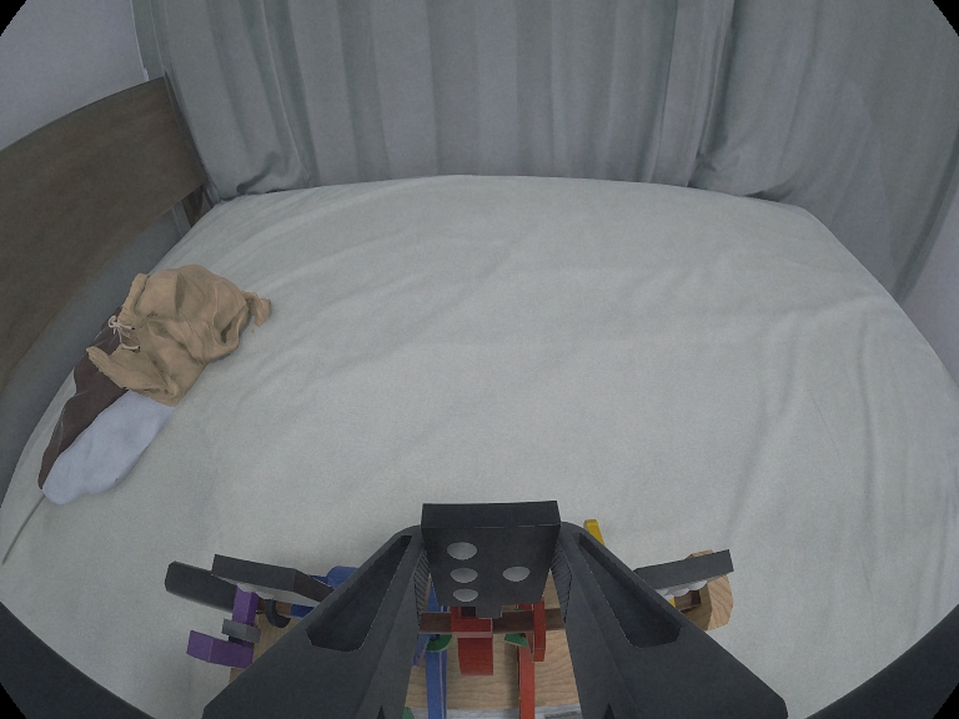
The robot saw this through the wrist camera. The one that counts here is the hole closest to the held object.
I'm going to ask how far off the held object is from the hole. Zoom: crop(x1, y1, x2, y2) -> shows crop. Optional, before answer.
crop(390, 550, 520, 680)
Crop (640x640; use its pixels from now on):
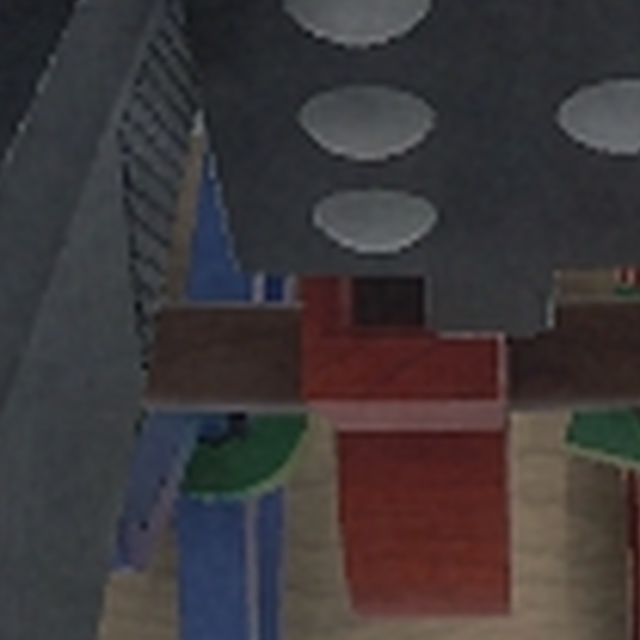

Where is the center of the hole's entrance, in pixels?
(400, 284)

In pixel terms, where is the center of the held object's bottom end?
(487, 315)

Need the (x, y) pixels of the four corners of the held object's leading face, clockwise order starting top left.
(433, 290), (539, 287), (542, 340), (434, 343)

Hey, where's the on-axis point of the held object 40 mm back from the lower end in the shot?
(494, 20)

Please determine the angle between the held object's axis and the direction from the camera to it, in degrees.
22 deg

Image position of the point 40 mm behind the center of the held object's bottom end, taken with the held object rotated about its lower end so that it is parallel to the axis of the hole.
(471, 201)

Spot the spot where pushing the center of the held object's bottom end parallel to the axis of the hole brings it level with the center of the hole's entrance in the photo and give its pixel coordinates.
(490, 335)

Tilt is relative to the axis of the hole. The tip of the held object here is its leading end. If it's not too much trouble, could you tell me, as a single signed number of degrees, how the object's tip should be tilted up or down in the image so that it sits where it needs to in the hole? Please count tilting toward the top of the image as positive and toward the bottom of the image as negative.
+14°

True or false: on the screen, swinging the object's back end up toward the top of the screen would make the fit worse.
True

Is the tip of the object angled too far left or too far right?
Too far left

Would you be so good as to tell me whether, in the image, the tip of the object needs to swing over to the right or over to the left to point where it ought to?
It needs to swing 2° over to the right.

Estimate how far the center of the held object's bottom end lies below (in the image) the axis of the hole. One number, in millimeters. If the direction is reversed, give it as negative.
4

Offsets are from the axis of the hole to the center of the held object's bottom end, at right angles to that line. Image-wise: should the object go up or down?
Up

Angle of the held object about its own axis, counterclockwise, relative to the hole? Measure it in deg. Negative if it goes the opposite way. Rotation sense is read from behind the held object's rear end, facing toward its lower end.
1

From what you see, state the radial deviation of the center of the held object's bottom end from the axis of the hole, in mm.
7 mm
